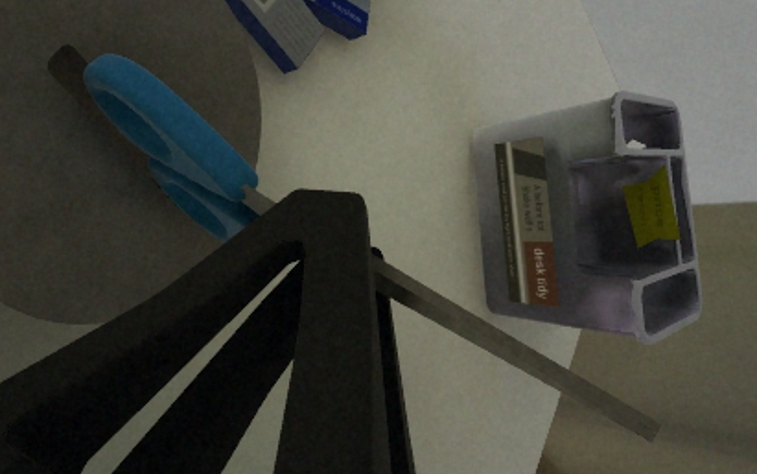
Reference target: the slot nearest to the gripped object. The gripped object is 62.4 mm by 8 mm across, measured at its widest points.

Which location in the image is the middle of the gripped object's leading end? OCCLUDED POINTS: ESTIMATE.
[138, 138]

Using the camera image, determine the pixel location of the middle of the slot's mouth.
[133, 138]

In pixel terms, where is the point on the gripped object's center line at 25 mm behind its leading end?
[187, 165]

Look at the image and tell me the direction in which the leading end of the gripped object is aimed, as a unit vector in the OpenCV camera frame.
[-0.67, -0.33, 0.67]

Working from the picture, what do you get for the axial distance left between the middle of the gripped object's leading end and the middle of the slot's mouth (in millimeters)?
3.1

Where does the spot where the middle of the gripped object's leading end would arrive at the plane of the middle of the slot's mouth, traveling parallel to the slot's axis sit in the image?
[132, 137]

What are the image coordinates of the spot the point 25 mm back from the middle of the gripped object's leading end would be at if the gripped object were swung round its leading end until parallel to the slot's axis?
[198, 150]

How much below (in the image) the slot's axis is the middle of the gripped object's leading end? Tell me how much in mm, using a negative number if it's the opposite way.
-0.2

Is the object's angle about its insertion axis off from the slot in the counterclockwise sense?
No.

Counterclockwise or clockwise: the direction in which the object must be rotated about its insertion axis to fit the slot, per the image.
counterclockwise

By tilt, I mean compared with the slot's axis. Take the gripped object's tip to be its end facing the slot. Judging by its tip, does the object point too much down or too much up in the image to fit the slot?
up

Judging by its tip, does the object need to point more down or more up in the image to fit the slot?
down

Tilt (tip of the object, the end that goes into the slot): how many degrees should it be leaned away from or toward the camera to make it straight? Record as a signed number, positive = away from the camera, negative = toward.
-5°

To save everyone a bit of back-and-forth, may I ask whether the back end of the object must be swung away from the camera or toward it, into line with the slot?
Away

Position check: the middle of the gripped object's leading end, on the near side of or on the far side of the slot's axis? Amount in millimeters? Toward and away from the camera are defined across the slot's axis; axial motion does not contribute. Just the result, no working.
0.4 mm to the near side

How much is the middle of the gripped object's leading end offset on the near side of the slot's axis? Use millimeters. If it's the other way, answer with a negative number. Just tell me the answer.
+0.4
